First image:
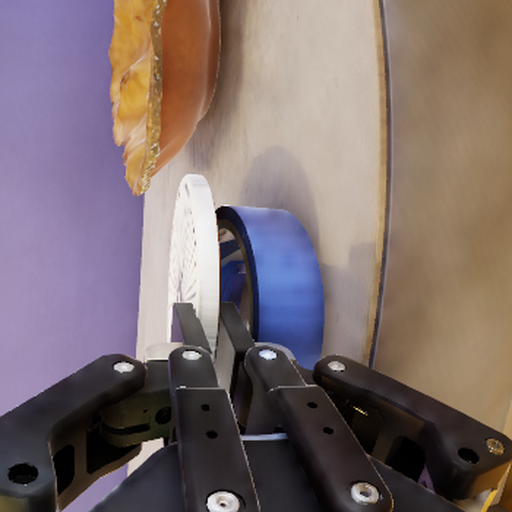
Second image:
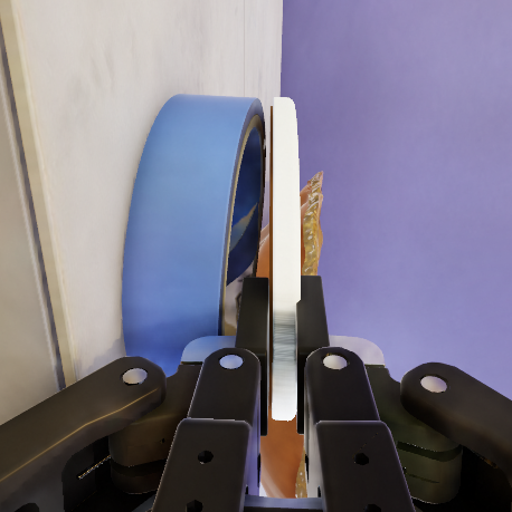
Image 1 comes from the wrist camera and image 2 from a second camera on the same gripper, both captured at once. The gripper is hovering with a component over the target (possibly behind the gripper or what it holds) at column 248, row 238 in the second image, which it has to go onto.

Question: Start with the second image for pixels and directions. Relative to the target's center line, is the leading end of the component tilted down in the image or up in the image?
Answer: down

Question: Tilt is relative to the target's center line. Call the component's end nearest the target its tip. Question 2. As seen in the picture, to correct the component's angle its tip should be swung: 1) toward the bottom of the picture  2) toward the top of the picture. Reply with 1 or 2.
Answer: 2

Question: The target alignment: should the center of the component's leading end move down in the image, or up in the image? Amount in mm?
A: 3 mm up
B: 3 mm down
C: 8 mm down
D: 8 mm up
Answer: A

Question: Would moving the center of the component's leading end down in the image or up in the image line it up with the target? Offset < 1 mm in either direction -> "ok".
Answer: up

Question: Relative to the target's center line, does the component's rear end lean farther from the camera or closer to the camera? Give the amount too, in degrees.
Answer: 5 deg farther

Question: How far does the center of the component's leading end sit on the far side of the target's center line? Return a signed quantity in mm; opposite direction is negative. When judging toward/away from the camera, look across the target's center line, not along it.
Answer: 9
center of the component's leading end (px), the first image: (197, 298)
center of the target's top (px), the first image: (214, 318)
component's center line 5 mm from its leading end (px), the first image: (185, 298)
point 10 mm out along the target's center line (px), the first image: (191, 318)
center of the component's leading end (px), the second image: (269, 249)
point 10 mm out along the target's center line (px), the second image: (278, 241)
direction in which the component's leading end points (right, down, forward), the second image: [-1.00, 0.00, 0.03]
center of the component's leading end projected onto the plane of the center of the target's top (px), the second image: (250, 247)
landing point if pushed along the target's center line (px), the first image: (212, 299)
